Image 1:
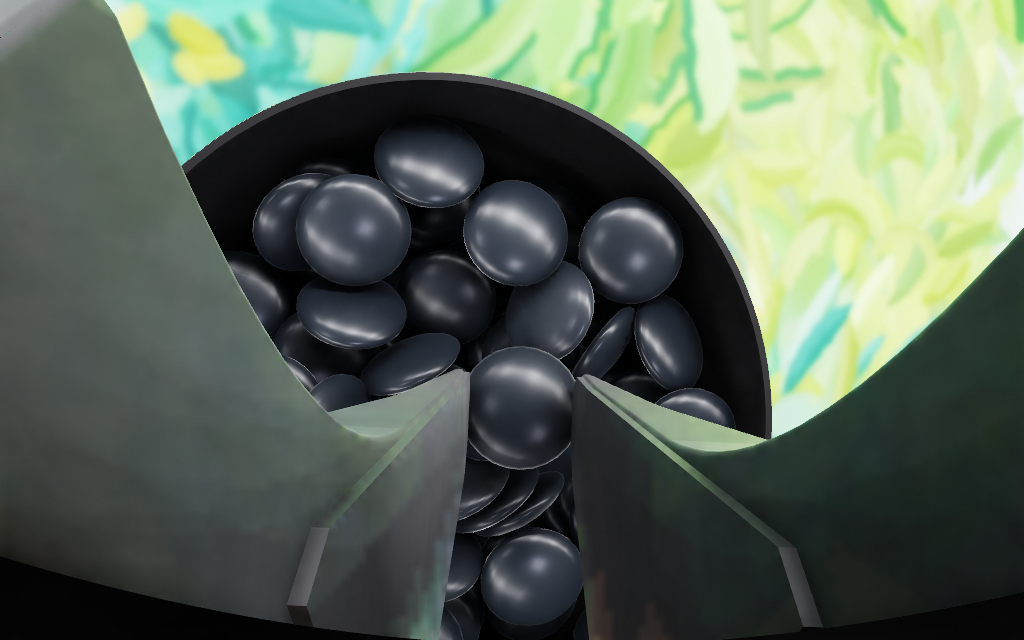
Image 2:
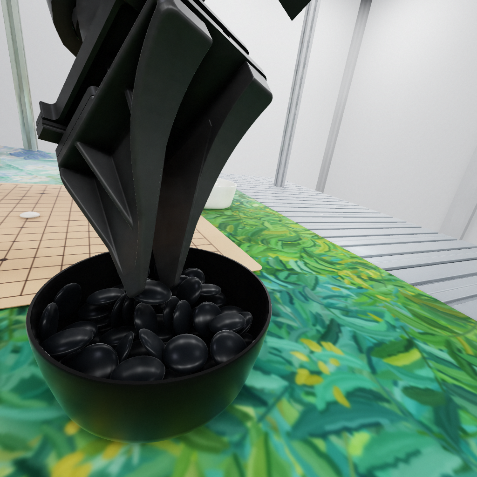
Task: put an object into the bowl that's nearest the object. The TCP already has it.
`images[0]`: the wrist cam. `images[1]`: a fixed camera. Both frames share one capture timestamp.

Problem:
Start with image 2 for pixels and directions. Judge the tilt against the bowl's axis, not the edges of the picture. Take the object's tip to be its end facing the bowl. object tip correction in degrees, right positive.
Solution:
10
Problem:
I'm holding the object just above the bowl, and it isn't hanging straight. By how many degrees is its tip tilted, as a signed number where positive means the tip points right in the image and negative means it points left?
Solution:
-10°
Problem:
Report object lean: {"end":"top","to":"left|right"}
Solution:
{"end":"top","to":"right"}
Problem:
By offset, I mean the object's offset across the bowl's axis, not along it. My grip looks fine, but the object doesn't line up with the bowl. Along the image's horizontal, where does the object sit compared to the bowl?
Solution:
To the left of it.
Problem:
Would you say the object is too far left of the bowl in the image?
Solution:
Yes
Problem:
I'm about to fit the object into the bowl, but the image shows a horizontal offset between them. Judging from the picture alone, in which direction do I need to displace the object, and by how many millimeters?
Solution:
Right, 7.6 mm.
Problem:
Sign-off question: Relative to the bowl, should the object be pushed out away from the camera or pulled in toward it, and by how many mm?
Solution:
Out away from the camera, 10.2 mm
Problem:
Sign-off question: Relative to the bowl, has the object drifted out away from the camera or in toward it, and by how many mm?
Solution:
In toward the camera, 10.2 mm
